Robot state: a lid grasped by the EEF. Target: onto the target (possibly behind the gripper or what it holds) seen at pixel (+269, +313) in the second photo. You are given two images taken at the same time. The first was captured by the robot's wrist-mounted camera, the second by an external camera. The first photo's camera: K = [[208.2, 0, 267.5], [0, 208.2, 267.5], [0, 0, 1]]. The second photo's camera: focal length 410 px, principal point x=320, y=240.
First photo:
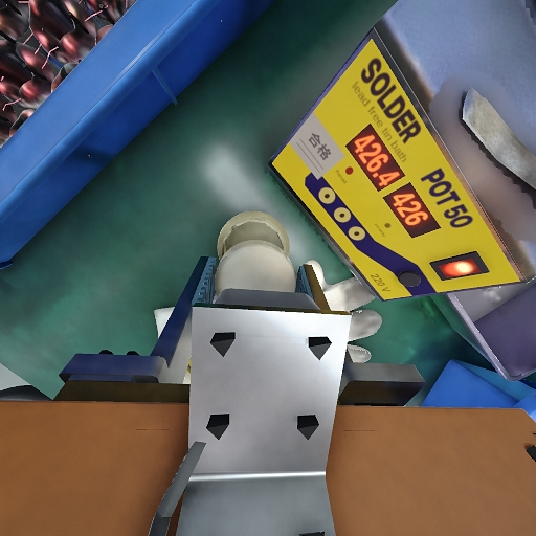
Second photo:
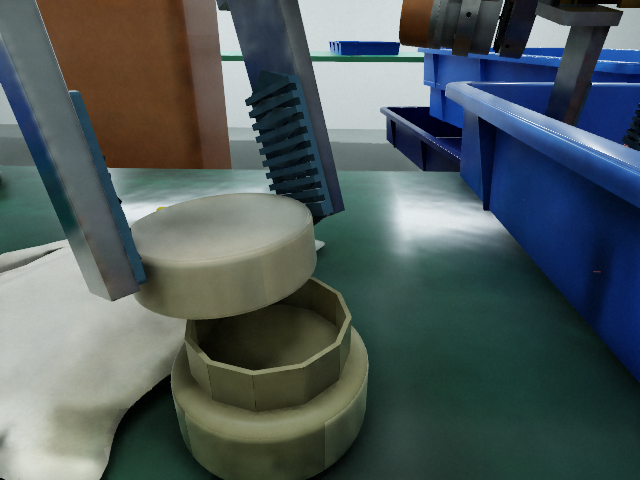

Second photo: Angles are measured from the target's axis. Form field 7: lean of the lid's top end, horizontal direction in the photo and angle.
Left, 3.5°

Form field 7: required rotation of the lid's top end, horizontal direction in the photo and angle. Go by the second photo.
Right, 3.5°

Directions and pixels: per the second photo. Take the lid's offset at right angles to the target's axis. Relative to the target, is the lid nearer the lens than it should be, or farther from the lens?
Farther

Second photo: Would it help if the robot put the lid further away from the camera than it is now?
No

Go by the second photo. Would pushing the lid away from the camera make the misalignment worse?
Yes

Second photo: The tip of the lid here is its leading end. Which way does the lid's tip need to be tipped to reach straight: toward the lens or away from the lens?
Away from the lens, by 3.1°.

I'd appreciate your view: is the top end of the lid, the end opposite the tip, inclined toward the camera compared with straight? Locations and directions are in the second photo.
No

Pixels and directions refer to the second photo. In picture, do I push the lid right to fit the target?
Yes

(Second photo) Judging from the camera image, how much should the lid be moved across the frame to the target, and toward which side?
10.4 mm toward the right

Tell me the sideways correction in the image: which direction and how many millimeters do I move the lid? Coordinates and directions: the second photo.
Right, 10.4 mm
